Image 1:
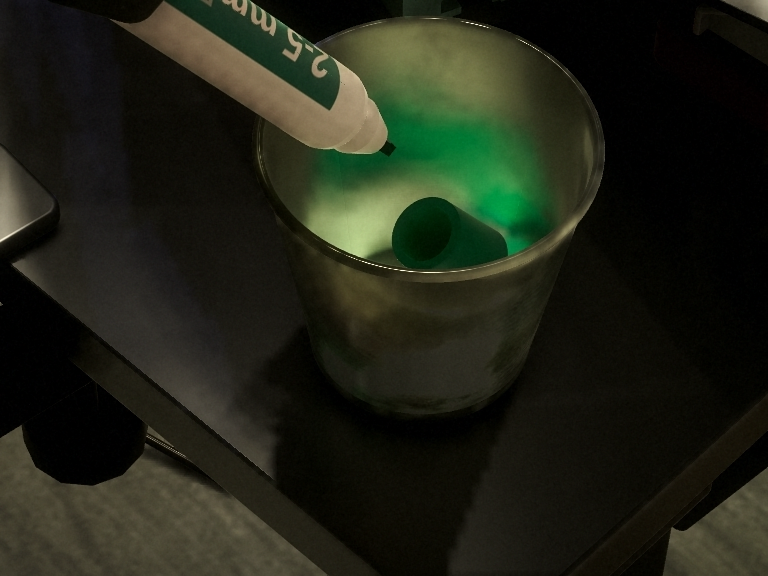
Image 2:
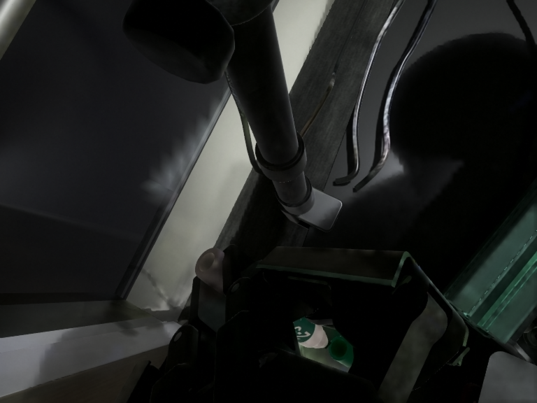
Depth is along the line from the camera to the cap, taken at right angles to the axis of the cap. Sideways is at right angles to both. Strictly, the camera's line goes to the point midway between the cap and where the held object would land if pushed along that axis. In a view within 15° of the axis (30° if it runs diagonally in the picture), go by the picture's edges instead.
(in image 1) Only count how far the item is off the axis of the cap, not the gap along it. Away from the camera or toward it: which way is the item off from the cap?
toward

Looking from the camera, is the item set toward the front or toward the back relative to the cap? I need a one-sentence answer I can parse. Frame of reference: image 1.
It is set toward the front.

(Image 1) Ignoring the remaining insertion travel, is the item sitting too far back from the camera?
No.

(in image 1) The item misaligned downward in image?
No

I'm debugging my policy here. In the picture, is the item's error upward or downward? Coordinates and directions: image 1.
Upward

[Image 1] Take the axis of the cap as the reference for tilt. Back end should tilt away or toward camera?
toward

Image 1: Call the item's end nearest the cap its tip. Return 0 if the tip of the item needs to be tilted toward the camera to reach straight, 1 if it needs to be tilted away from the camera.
1

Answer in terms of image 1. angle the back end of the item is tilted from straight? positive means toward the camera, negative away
-4°
